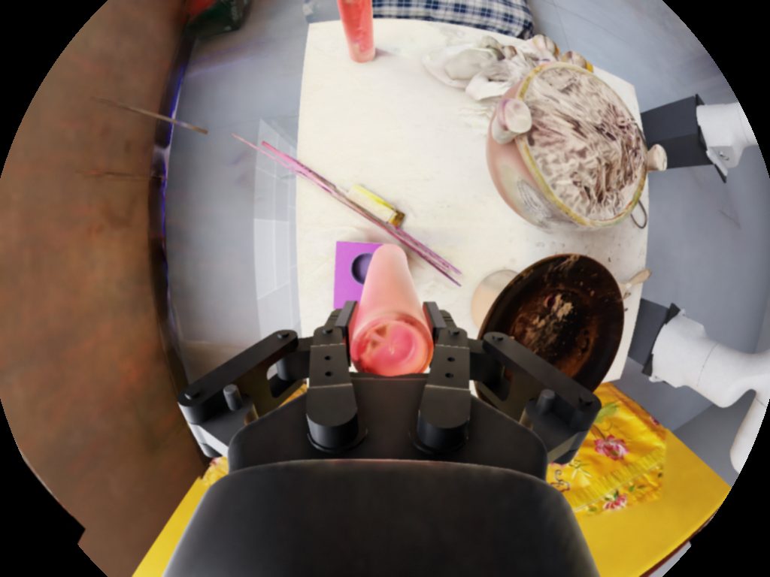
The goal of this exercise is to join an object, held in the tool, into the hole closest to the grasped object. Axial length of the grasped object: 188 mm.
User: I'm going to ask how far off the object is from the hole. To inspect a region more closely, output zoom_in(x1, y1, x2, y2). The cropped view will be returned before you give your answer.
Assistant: zoom_in(330, 220, 450, 340)
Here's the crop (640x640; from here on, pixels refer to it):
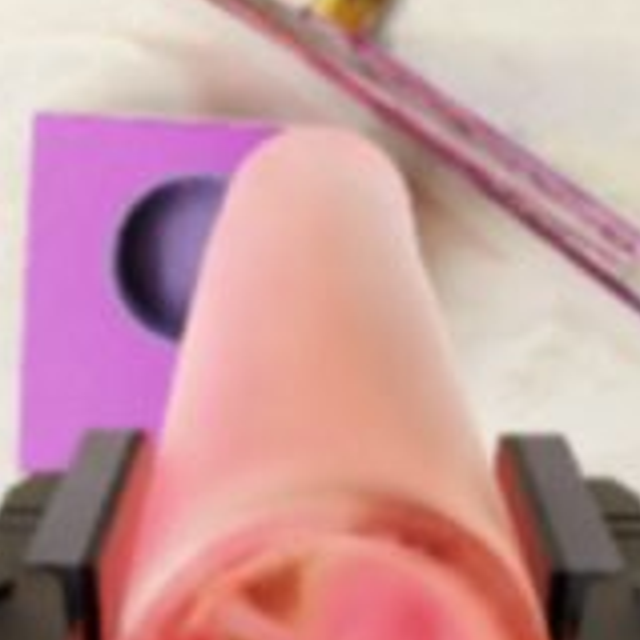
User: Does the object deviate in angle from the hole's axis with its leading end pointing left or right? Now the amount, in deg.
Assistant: 0°
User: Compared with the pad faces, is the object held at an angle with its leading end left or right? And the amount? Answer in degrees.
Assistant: 1° left
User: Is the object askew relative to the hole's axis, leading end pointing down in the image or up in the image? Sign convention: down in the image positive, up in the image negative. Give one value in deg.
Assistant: -5
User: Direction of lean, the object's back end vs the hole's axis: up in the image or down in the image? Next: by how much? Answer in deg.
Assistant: 5° down
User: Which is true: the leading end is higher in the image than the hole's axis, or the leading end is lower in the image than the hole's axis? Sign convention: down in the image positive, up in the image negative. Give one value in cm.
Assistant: -1.3
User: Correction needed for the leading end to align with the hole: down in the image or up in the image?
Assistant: Down
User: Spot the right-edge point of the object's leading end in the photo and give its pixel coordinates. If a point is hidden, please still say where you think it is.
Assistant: [410, 215]
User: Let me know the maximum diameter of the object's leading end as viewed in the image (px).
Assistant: 185
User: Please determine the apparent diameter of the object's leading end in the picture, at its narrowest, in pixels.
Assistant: 174
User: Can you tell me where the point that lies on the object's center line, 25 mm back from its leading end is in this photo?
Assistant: [319, 242]
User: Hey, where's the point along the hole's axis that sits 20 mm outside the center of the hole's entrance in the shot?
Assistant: [194, 277]
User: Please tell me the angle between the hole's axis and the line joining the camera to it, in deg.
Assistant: 9
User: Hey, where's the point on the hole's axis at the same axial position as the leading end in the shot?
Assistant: [193, 280]
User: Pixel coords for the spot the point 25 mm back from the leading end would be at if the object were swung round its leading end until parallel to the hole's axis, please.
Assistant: [320, 230]
